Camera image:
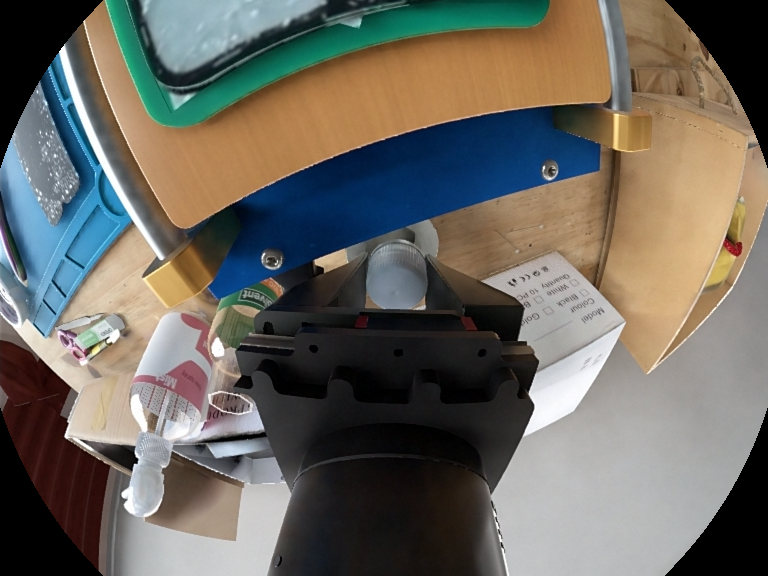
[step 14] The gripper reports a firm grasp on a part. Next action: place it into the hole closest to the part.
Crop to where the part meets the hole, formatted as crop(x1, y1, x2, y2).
crop(320, 200, 420, 300)
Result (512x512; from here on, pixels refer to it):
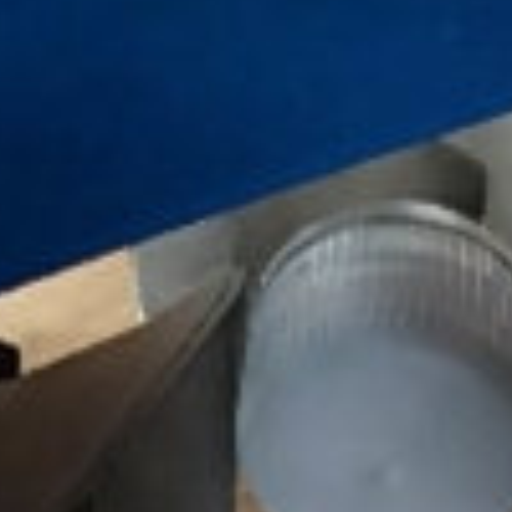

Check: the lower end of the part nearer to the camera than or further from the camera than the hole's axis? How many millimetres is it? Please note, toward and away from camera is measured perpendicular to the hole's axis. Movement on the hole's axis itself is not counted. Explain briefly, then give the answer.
Leading end at [396, 327], hole at [377, 266]
Gap along the axis ≈ 8.6 mm
Pushed straight in, it lands at [381, 287]
Its miss has a component of 20.7 px further from the camera
Scale that way ≈ 7.24 px/mm
Offset = 20.7 / 7.24 = 2.9 mm
So: 2.9 mm further

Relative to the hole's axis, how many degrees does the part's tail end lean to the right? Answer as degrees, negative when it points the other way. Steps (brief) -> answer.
Leading end at [396, 327]
20 mm back along its center line: [393, 436]
If it were straight, that would be at [437, 436]
The difference has a component of 41.0 px to the left
At about 10.04 px/mm, that's 41.0 / 10.04 = 4.1 mm
Its tail end leans asin(4.1 / 20) = 12° that way, so its leading end points to the right
So: -12

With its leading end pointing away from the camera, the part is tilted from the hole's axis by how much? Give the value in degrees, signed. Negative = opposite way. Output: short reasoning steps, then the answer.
Leading end at [396, 327]
20 mm back along its center line: [393, 436]
If it were straight, that would be at [437, 436]
The difference has a component of 13.0 px nearer to the camera
At about 7.69 px/mm, that's 13.0 / 7.69 = 1.7 mm
Its tail end leans asin(1.7 / 20) = 5° that way, so its leading end points further from the camera
So: 5
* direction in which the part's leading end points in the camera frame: [0.05, -0.61, 0.79]
